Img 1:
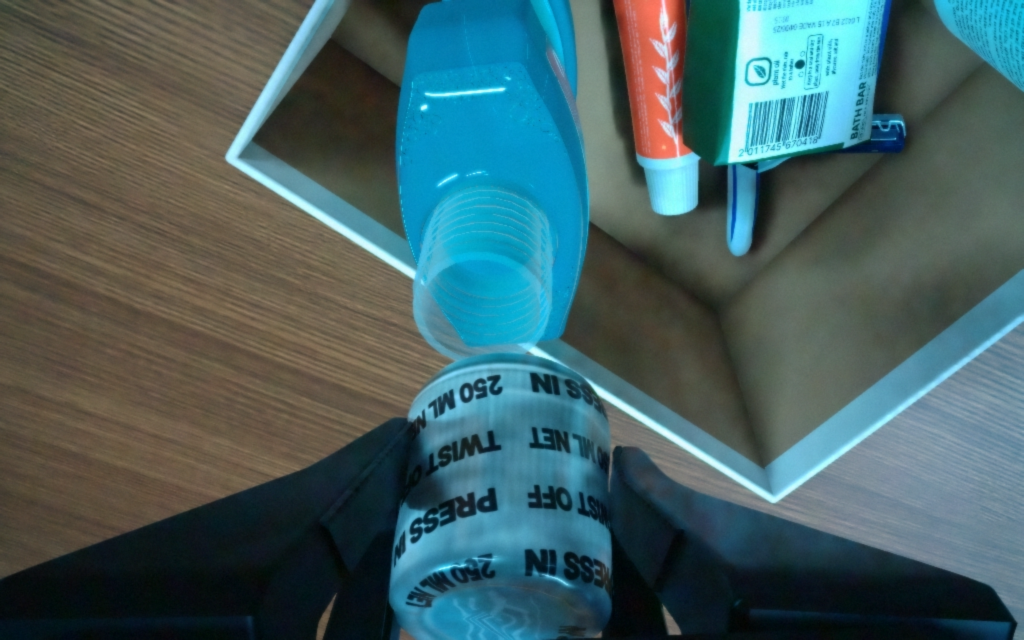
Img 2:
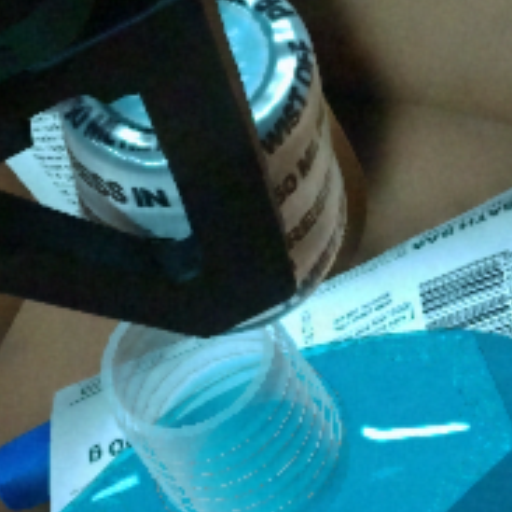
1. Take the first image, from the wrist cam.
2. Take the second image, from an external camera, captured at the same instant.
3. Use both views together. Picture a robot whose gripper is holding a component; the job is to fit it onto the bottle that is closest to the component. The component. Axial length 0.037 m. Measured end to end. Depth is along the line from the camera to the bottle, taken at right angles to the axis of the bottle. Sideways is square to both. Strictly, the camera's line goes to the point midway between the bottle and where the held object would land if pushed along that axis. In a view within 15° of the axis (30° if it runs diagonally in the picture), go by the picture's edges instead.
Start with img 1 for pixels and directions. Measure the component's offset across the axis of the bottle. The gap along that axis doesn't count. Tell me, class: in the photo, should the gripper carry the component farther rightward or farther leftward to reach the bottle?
It should carry it farther leftward.
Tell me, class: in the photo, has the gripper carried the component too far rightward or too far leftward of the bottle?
It has carried it too far rightward.
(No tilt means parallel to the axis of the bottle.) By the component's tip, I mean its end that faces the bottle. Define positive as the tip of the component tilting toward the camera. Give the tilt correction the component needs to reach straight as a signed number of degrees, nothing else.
-13
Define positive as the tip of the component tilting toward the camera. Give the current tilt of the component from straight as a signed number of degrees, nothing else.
13
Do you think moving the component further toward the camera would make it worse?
No
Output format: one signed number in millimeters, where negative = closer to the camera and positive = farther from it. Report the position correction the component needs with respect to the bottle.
-10.1
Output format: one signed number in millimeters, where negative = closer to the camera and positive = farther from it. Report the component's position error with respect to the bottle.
10.1
